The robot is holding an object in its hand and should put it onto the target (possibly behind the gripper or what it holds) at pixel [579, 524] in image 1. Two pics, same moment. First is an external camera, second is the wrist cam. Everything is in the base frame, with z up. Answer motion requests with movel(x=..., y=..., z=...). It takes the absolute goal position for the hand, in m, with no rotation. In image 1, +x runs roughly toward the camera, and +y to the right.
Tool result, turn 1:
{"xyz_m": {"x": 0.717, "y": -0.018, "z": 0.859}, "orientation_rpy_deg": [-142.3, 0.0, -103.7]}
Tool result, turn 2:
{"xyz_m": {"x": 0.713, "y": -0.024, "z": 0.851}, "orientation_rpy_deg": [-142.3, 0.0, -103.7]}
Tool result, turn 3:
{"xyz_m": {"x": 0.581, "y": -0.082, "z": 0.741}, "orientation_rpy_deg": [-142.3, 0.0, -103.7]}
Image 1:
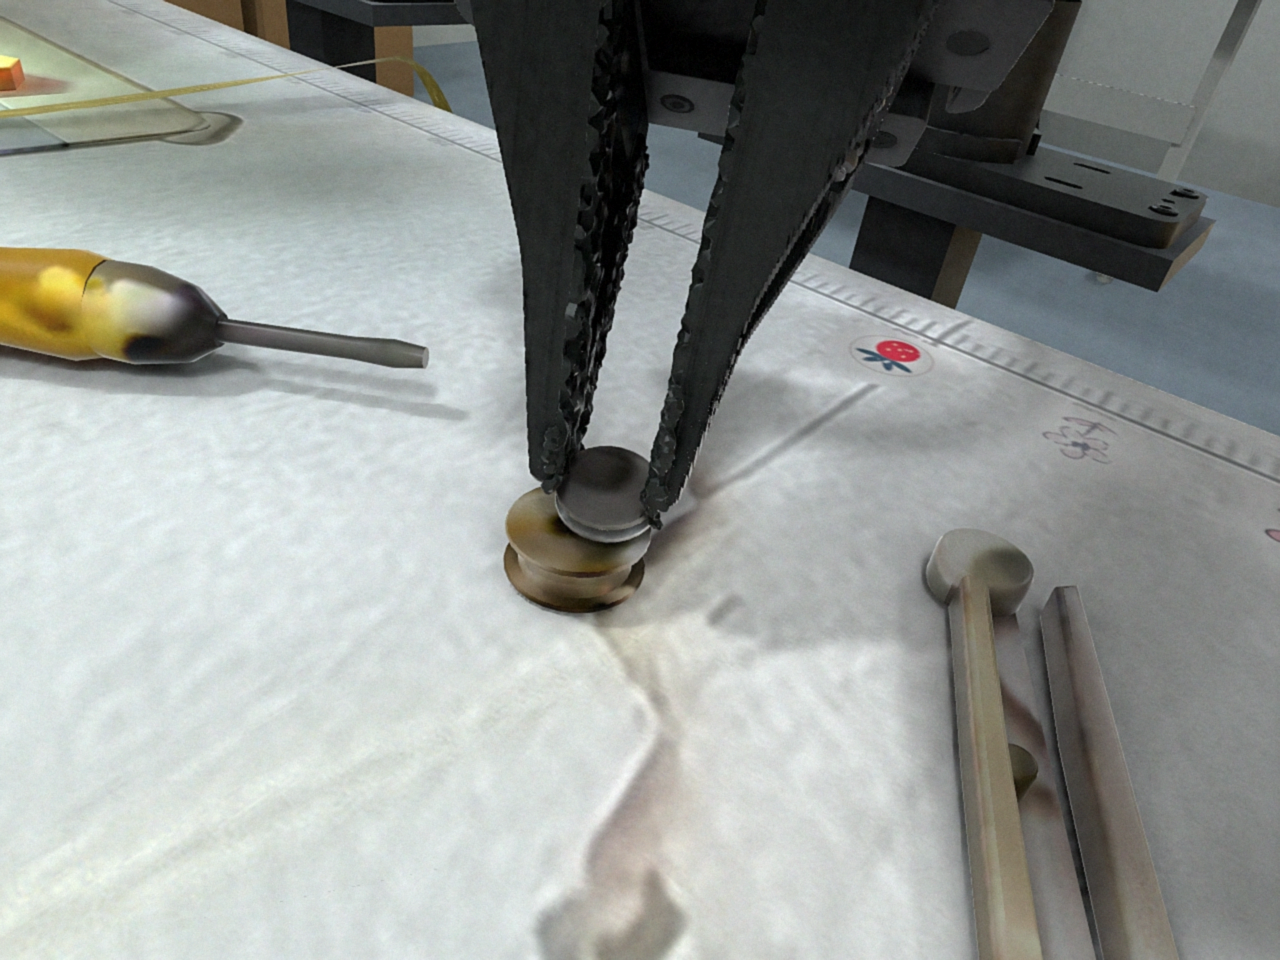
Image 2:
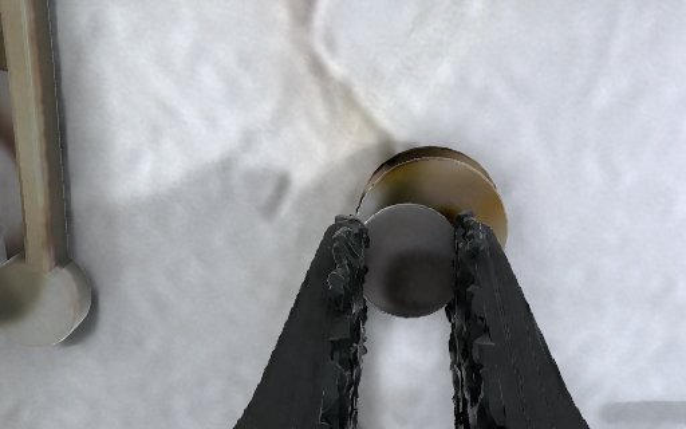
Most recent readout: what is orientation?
[-142.3, 0.0, -103.7]

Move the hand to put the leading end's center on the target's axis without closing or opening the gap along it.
movel(x=0.583, y=-0.086, z=0.741)

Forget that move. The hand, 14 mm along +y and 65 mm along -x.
movel(x=0.516, y=-0.068, z=0.741)
